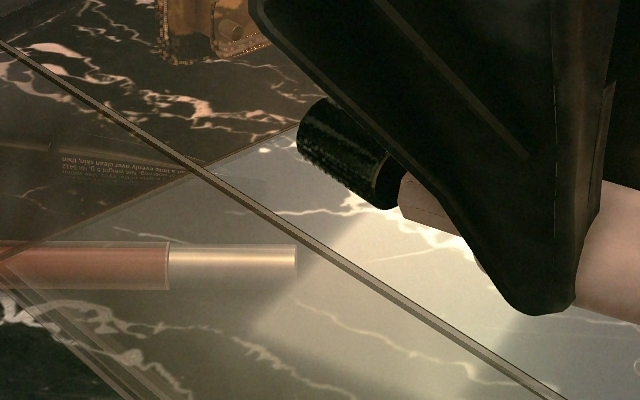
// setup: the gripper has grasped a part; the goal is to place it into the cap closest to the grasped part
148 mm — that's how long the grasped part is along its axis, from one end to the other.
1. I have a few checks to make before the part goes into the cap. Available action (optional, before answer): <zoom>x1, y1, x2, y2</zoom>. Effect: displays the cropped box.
<zoom>340, 130, 490, 280</zoom>
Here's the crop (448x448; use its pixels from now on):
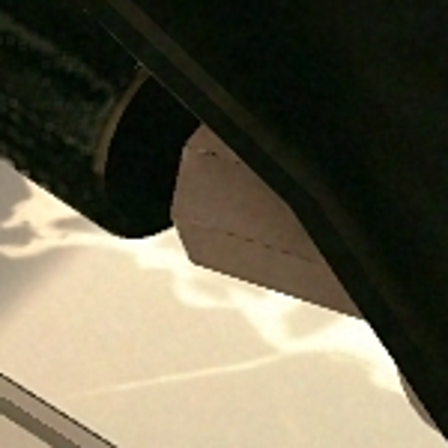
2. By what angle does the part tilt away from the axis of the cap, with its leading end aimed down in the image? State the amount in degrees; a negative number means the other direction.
+12
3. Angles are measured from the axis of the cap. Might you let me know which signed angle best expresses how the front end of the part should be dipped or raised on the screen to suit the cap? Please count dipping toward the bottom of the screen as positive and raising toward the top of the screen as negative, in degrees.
-12°
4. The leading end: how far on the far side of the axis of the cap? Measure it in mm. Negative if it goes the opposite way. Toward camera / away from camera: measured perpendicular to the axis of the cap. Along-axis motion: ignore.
+1.4
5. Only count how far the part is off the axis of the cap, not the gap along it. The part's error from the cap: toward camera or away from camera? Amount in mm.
Away from camera, 1.4 mm.
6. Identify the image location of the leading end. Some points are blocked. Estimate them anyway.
(228, 180)
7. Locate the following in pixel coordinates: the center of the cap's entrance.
(176, 134)
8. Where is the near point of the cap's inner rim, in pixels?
(126, 103)
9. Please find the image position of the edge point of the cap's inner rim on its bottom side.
(123, 221)
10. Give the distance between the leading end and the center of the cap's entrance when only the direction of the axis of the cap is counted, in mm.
5.0
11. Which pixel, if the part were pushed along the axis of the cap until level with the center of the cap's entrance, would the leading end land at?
(179, 150)
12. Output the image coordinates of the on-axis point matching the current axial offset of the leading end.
(226, 164)
